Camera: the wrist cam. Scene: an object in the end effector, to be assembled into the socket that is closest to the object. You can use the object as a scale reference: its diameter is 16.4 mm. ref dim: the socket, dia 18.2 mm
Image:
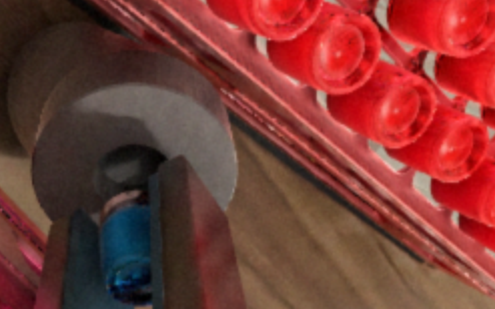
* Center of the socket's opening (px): [134, 179]
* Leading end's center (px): [137, 219]
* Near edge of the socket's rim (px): [133, 144]
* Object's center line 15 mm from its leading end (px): [141, 269]
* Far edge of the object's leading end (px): [138, 248]
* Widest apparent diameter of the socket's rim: 82 px
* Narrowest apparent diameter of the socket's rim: 68 px
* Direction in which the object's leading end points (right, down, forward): [-0.03, -0.69, 0.72]
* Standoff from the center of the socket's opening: 12.1 mm
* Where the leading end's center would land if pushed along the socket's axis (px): [137, 186]
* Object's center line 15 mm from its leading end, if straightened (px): [138, 267]

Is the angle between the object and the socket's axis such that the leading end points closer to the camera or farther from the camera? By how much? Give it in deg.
Closer, 2.8°

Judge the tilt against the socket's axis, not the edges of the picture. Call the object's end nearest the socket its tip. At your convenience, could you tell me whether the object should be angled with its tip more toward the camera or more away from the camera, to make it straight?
Away

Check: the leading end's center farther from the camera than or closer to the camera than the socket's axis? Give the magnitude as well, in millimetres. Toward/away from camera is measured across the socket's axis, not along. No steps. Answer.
Farther, 1.9 mm

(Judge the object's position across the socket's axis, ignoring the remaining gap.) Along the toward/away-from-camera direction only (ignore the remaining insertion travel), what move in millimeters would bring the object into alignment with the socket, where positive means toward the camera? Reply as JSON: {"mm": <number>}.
{"mm": 1.9}

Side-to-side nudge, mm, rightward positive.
-0.7 mm
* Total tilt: 3.3°
